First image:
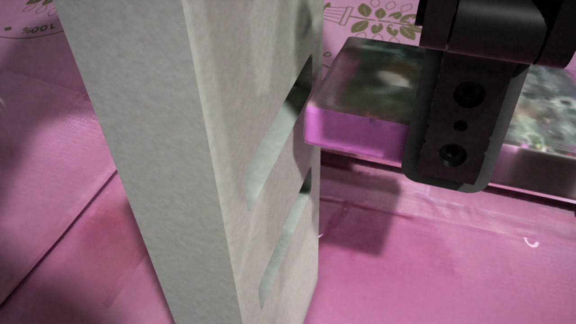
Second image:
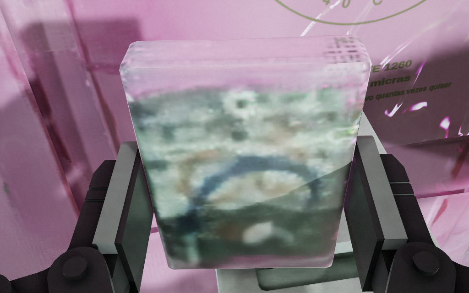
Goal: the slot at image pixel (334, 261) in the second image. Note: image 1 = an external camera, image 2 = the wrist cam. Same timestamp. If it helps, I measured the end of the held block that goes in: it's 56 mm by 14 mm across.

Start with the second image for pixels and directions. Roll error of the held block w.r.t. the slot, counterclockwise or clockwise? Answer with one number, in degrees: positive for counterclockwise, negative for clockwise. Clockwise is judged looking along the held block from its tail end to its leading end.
-8.8
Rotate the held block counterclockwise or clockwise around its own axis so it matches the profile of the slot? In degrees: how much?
8.8 deg counterclockwise
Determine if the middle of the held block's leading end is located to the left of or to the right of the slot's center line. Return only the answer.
left
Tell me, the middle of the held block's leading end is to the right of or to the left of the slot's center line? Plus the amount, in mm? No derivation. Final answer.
29.6 mm left
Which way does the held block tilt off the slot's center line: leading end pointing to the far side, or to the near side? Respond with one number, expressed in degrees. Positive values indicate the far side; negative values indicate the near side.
-0.9
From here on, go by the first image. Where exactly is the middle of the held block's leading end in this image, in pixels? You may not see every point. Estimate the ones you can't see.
(326, 83)
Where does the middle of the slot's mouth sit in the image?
(283, 125)
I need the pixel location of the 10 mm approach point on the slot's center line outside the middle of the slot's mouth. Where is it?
(317, 131)
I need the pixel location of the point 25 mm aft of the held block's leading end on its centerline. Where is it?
(402, 97)
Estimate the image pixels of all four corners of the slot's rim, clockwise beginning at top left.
(312, 50), (312, 89), (248, 215), (242, 175)
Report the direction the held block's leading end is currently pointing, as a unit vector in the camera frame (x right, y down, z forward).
[-0.95, -0.21, 0.23]
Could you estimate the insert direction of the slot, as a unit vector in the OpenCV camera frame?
[-0.95, -0.20, 0.25]
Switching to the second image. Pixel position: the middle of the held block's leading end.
(249, 254)
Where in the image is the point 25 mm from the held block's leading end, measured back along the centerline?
(248, 207)
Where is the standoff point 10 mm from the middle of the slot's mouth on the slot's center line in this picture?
(338, 245)
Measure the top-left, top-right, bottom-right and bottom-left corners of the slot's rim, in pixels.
(252, 254), (402, 233), (420, 268), (259, 292)
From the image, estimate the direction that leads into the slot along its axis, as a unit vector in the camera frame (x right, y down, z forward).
[0.02, 0.73, 0.69]
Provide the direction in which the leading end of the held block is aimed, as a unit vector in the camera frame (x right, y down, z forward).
[0.04, 0.74, 0.67]
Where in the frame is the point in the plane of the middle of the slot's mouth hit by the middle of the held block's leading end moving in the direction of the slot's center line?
(249, 261)
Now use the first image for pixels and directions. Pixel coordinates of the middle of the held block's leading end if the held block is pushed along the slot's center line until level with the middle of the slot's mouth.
(313, 81)
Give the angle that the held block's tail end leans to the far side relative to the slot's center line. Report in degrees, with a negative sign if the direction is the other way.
1.1
